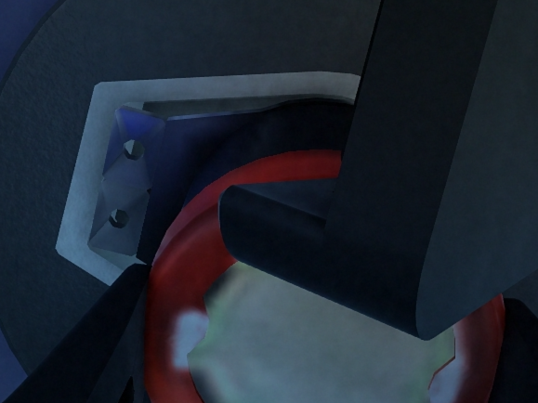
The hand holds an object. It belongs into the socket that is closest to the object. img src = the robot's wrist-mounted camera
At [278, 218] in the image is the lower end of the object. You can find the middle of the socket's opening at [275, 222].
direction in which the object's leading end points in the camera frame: [0.01, -0.35, 0.94]
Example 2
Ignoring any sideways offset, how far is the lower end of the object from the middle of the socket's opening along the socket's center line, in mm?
Can't tell exactly when looking along the axis: roughly 6 to 22 mm. A side view would settle it.
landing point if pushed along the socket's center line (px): [279, 208]
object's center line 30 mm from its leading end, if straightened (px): [274, 264]
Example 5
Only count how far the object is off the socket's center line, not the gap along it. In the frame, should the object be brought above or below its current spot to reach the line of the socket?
Below
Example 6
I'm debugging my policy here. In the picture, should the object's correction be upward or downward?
Downward
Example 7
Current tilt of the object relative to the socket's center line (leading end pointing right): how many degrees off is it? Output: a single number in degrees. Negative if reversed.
1
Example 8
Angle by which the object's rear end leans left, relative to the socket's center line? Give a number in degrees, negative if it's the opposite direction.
1
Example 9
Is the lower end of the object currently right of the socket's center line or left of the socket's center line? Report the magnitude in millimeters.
right, 0.8 mm
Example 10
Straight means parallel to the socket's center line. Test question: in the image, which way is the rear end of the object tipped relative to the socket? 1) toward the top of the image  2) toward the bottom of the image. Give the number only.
2
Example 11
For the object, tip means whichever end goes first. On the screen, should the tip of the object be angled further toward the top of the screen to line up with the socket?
No
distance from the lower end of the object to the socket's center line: 2.9 mm
